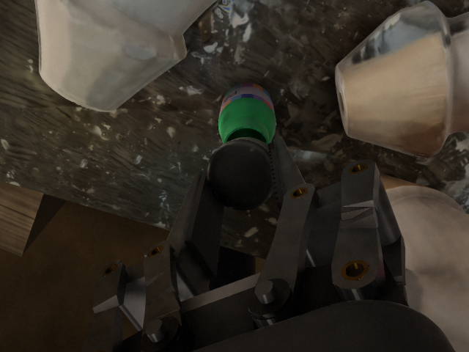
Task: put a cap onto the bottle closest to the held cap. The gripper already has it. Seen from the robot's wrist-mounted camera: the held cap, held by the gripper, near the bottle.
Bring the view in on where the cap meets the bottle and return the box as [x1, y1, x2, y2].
[170, 80, 320, 230]
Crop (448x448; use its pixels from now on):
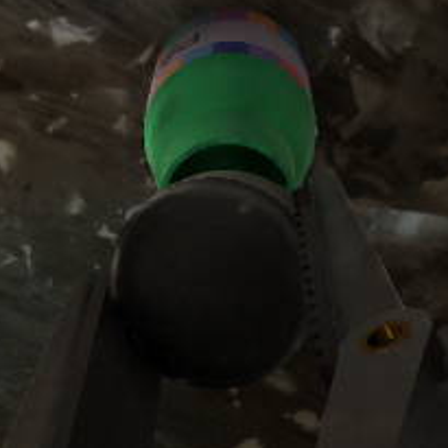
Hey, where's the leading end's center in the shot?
[226, 271]
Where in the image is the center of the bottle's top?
[228, 204]
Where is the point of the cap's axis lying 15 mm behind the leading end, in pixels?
[213, 284]
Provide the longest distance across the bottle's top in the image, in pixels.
140 px
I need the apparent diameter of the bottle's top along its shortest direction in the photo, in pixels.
126 px
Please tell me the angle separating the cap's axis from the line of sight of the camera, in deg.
12 degrees
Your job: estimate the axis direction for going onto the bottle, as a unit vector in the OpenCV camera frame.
[0.04, -0.47, 0.88]
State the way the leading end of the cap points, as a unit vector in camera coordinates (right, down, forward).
[0.18, -0.15, 0.97]
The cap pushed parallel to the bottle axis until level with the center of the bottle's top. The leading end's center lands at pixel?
[228, 203]
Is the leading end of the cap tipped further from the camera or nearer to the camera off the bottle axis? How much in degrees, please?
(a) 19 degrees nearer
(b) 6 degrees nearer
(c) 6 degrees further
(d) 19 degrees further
d
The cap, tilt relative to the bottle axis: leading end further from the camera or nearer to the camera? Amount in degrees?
further, 19 degrees
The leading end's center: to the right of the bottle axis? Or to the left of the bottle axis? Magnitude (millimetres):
0 mm
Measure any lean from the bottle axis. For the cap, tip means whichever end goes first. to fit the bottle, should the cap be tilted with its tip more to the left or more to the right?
left
